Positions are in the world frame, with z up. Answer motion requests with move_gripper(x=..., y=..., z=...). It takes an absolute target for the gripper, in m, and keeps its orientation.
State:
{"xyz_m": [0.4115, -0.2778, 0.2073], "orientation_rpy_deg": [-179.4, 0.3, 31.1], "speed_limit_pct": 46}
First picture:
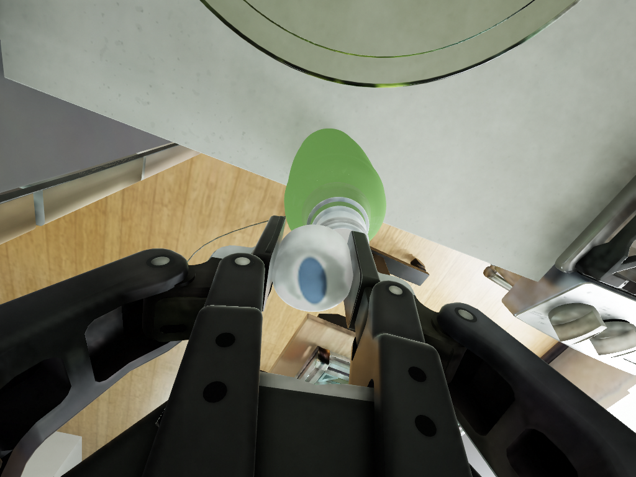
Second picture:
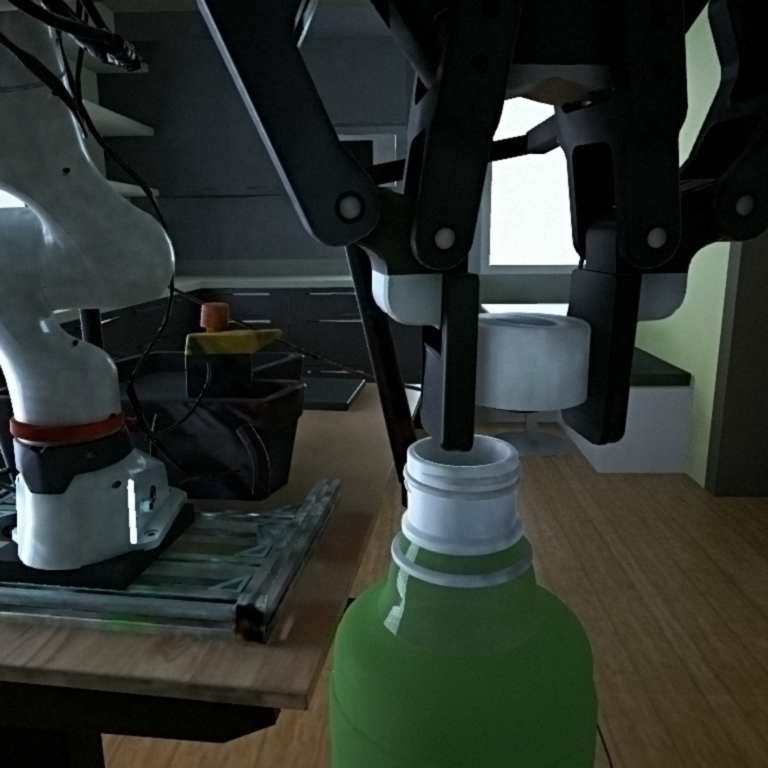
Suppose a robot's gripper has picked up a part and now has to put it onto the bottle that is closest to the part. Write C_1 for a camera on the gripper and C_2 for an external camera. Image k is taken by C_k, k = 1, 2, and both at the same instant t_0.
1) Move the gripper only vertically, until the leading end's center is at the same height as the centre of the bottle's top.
move_gripper(x=0.4115, y=-0.2778, z=0.1941)
